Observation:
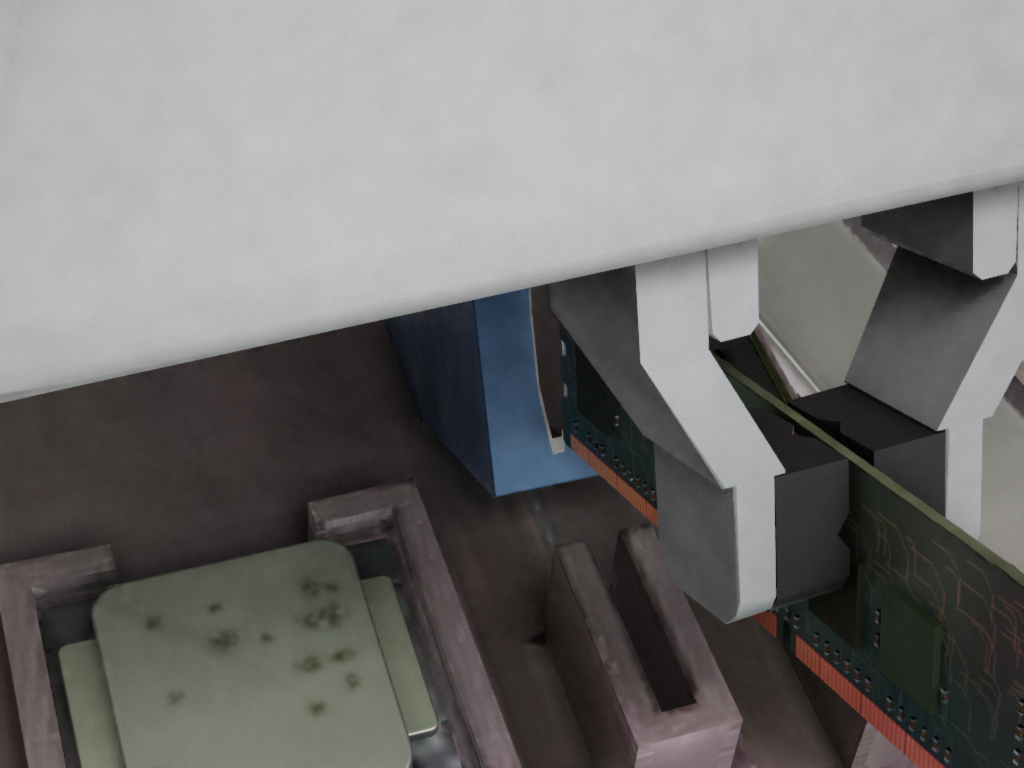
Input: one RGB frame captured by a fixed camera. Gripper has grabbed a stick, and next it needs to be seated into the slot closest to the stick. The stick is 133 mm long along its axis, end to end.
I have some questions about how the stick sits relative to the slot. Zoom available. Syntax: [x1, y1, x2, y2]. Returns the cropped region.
[360, 170, 950, 760]
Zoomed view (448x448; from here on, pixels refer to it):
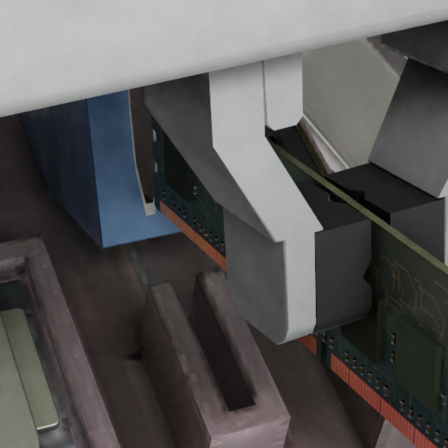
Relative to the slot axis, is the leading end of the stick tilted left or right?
left
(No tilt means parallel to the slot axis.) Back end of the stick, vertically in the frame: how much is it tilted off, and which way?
8°, down
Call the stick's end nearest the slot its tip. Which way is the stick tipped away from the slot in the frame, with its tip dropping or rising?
rising
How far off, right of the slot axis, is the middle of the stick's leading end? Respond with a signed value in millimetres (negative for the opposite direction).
0.5
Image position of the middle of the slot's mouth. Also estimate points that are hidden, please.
[142, 126]
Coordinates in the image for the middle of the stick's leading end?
[154, 134]
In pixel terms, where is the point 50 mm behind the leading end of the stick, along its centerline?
[291, 245]
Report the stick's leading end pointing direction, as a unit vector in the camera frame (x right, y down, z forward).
[-0.42, -0.37, 0.83]
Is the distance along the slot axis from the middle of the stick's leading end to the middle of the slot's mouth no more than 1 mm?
no
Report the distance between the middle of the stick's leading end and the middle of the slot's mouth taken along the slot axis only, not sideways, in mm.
5.6 mm
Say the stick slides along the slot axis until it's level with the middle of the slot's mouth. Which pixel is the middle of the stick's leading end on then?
[145, 127]
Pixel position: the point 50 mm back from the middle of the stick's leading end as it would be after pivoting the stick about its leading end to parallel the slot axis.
[258, 211]
